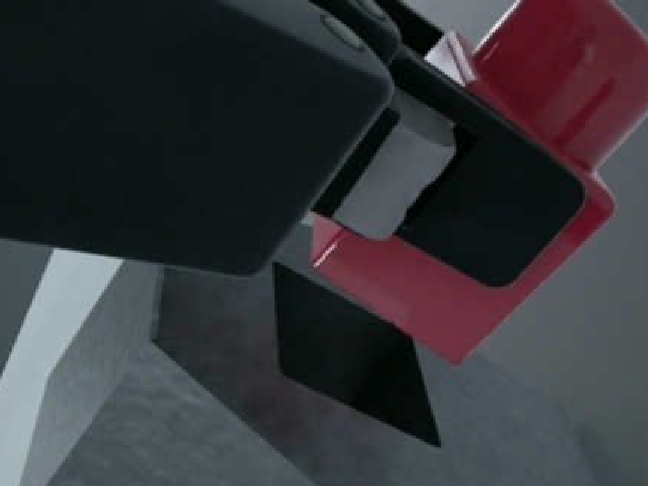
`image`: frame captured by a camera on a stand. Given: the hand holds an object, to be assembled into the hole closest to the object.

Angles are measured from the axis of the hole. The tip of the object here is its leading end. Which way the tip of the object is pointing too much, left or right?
It points too much to the left.
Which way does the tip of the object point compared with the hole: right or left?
Left
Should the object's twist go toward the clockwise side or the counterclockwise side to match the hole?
counterclockwise
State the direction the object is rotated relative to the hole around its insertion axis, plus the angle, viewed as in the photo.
clockwise, 7°
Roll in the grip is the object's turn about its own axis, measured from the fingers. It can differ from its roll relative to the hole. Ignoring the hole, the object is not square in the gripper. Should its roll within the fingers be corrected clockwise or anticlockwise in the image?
Anticlockwise
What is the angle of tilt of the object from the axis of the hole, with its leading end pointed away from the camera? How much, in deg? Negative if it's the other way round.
-1
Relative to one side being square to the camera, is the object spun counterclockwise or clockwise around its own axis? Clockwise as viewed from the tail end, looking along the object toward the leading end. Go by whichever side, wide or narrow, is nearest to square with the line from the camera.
counterclockwise
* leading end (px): [382, 274]
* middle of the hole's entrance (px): [354, 351]
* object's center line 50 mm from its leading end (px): [589, 50]
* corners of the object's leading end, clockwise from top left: [314, 187], [439, 279], [457, 369], [309, 267]
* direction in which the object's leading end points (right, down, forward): [-0.64, 0.65, 0.41]
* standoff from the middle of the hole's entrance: 15.3 mm
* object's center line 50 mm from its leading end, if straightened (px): [578, 40]
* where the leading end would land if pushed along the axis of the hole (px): [333, 333]
